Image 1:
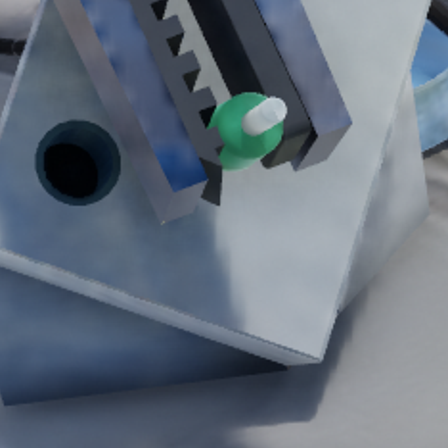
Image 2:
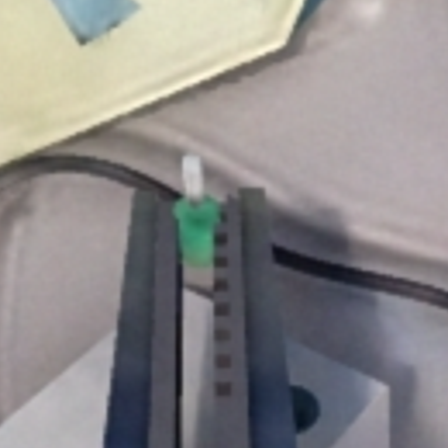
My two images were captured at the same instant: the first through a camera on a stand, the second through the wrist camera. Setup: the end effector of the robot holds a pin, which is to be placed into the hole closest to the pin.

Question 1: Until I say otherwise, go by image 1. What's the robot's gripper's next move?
Move the pin 11.3 mm left and 1.8 mm up in the image. Then push it straight in.
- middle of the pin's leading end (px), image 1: (229, 139)
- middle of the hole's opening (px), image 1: (78, 162)
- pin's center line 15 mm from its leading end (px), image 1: (269, 112)
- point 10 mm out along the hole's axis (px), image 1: (92, 148)
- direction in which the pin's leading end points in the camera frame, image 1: [-0.03, 0.10, 0.99]
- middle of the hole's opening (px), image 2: (285, 409)
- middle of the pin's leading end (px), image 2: (201, 256)
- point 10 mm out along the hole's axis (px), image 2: (281, 361)
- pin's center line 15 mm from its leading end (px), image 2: (192, 168)
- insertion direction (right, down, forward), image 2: [0.13, 0.83, 0.54]
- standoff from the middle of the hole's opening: 26.0 mm
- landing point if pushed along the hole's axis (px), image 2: (219, 386)
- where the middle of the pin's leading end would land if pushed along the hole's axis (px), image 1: (172, 178)
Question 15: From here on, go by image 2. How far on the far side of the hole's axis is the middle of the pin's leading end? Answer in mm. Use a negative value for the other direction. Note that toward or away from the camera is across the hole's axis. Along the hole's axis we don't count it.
6.2
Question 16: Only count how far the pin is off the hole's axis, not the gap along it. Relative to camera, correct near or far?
Near
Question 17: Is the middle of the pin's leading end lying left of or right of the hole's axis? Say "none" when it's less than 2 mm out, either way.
left
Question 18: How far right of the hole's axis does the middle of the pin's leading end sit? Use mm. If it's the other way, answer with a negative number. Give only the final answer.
-9.7
